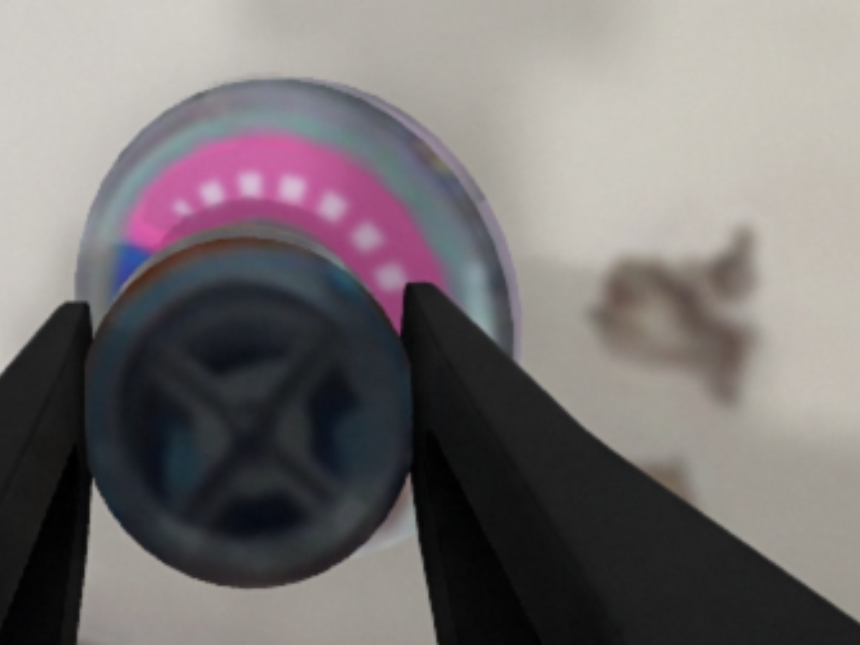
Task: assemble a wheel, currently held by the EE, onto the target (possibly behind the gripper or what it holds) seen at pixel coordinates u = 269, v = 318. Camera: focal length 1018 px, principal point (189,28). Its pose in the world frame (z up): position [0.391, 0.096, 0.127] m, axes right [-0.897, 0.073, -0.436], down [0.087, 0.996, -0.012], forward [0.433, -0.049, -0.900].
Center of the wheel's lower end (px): (245,385)
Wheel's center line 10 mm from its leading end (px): (247,414)
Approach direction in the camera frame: [0.44, 0.01, 0.90]
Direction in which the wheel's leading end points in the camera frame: [0.04, 0.04, 1.00]
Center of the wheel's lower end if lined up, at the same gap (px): (243,335)
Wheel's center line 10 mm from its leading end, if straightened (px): (209,414)
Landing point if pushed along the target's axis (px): (271,365)
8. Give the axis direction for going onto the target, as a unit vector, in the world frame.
[0.00, 0.00, -1.00]
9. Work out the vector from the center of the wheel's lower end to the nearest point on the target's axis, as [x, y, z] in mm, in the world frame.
[-0.2, -5.6, 0.0]
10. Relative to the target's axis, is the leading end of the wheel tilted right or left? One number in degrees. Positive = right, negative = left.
-24
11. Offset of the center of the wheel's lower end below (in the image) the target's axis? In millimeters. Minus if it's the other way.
5.6
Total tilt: 24°
